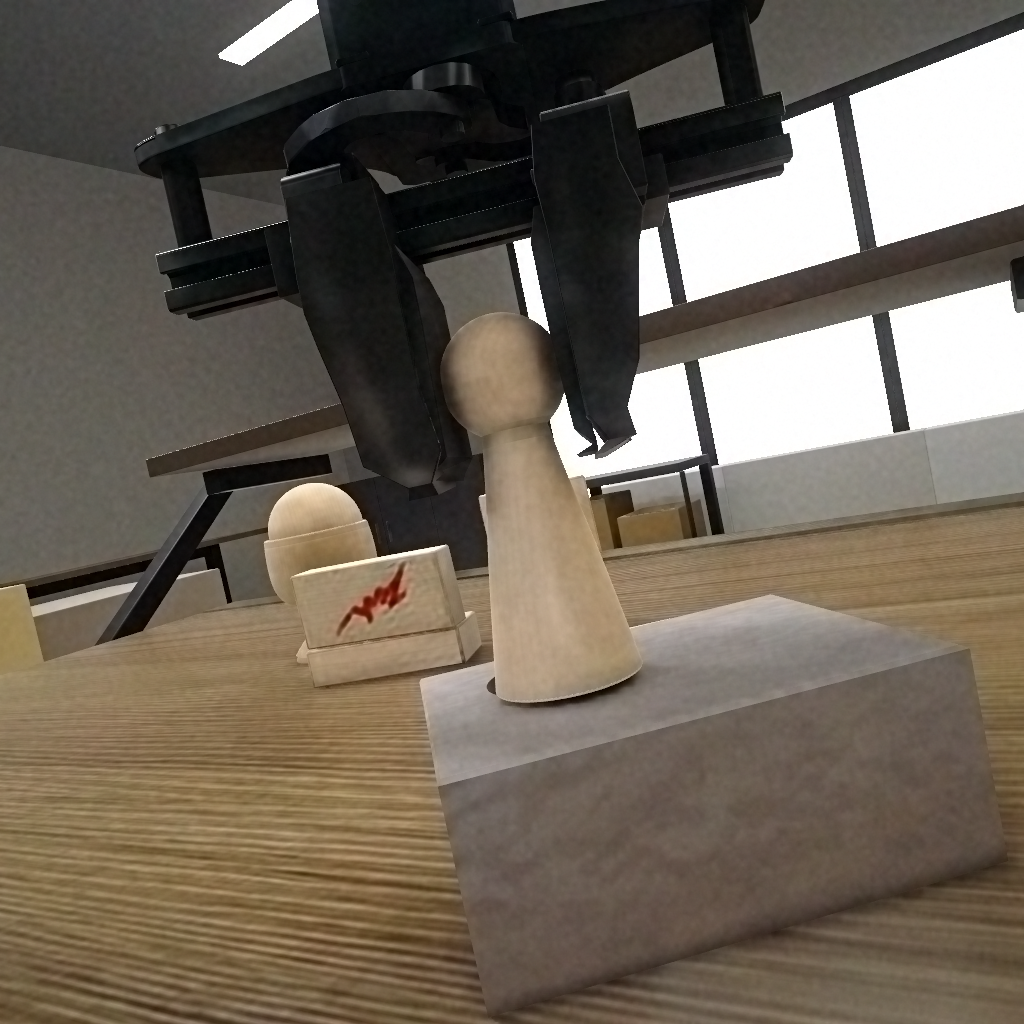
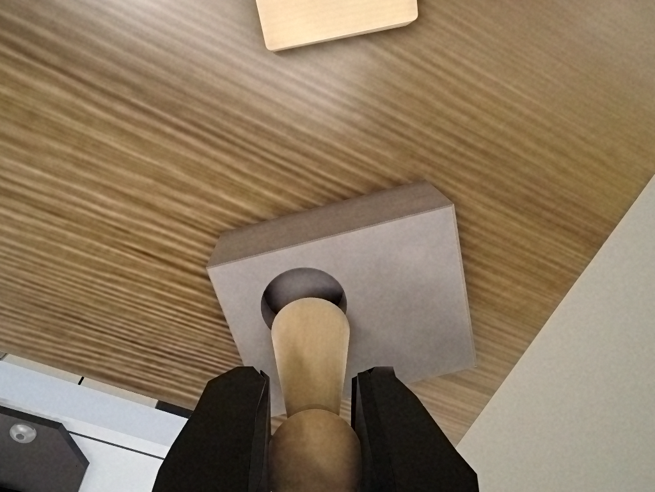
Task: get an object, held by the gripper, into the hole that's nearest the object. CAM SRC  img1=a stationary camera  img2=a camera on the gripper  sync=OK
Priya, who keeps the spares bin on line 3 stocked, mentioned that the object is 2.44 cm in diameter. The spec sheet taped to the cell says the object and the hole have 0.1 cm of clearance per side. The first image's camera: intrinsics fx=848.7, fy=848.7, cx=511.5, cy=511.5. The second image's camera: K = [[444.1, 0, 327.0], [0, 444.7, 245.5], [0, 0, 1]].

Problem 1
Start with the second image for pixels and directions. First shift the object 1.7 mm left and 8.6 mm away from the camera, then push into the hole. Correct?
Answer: No. That move goes the wrong way. Move the object 1.7 mm left and 8.6 mm toward the camera. Then push it straight in.
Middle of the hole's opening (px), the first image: (560, 671)
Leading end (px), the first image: (569, 678)
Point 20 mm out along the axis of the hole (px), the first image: (537, 559)
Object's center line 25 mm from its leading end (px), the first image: (536, 529)
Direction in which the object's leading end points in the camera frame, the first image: [0.22, 0.98, 0.04]
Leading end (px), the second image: (310, 331)
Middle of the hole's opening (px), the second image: (304, 306)
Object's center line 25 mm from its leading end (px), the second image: (312, 383)
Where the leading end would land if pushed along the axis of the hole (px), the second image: (310, 330)
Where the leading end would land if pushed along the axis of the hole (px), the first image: (570, 682)
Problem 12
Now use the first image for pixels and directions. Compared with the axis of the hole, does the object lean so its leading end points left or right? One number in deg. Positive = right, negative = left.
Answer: 1
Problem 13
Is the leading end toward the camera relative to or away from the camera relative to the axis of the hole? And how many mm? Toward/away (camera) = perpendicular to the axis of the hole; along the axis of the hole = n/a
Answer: Toward, 8.7 mm
